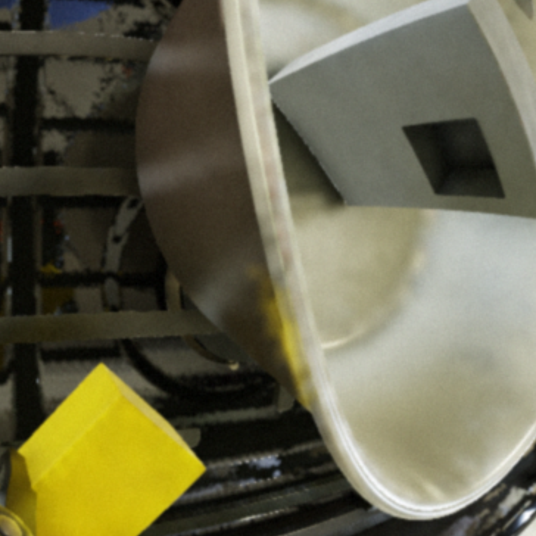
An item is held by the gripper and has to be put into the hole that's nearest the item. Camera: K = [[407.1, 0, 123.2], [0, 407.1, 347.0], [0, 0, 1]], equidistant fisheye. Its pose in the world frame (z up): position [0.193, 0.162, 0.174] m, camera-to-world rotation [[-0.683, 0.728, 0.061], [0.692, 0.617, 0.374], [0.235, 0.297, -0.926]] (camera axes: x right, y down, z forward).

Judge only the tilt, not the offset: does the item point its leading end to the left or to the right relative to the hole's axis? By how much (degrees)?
left, 1°
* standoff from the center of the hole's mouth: 112 mm
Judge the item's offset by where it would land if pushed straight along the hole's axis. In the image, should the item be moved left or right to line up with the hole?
Right
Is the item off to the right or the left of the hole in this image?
The left
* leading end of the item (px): [150, 411]
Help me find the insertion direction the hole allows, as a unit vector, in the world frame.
[-1.00, 0.00, 0.00]
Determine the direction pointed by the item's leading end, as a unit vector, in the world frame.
[-1.00, 0.02, -0.05]
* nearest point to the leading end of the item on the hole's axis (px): [208, 467]
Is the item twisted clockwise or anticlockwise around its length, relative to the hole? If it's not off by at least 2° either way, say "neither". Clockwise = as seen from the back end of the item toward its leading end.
anticlockwise
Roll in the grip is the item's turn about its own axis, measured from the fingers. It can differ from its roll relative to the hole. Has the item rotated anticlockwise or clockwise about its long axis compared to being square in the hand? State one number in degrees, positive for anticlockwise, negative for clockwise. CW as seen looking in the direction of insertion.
-4
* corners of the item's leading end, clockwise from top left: [100, 361], [169, 422], [208, 469], [122, 395]
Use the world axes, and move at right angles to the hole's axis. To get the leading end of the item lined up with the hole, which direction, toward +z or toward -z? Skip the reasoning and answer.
+z
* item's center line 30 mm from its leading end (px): [63, 499]
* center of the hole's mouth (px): [454, 160]
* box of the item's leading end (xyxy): [100, 361, 208, 469]
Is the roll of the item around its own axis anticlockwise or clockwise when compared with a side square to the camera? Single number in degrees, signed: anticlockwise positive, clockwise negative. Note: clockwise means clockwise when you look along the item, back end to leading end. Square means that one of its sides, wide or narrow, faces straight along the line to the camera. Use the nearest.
-25
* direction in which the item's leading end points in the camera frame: [0.69, -0.73, -0.01]
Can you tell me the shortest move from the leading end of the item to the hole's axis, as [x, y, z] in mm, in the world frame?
[0.0, 15.8, 10.0]
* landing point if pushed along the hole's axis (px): [407, 117]
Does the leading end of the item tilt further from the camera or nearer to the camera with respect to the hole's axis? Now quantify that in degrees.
further, 3°
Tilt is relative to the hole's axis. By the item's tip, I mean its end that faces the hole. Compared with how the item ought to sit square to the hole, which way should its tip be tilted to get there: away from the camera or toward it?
Toward it
